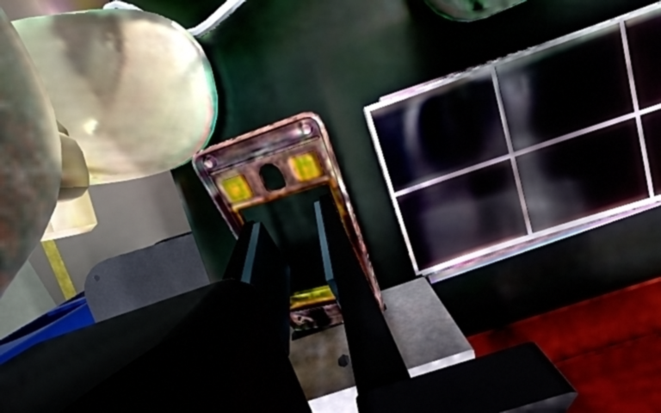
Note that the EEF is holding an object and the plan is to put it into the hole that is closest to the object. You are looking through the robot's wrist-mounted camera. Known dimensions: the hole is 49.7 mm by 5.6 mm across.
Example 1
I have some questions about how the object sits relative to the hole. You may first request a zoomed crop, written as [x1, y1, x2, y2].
[150, 50, 490, 390]
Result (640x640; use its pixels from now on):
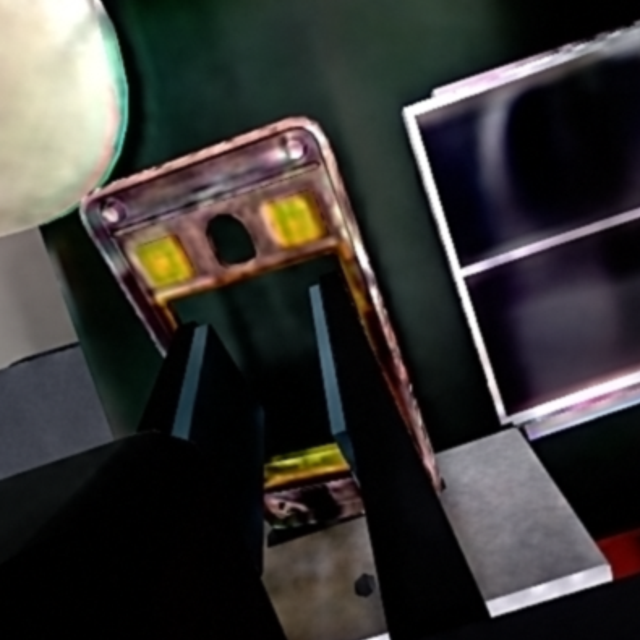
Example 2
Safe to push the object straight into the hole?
No. Roll the object 9° counterclockwise, as seen from its tail end. Then slide it straight in.
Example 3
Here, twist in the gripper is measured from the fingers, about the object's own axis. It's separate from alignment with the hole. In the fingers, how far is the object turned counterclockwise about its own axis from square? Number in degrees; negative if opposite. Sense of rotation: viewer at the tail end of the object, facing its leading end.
-9
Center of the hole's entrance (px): (354, 510)
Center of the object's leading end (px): (354, 508)
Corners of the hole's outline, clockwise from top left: (267, 530), (440, 472), (447, 488), (266, 548)
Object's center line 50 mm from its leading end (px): (283, 357)
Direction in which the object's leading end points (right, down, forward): [0.32, 0.86, 0.41]
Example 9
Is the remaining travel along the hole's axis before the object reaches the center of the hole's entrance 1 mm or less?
Yes
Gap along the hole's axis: 0.5 mm
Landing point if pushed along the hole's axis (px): (354, 509)
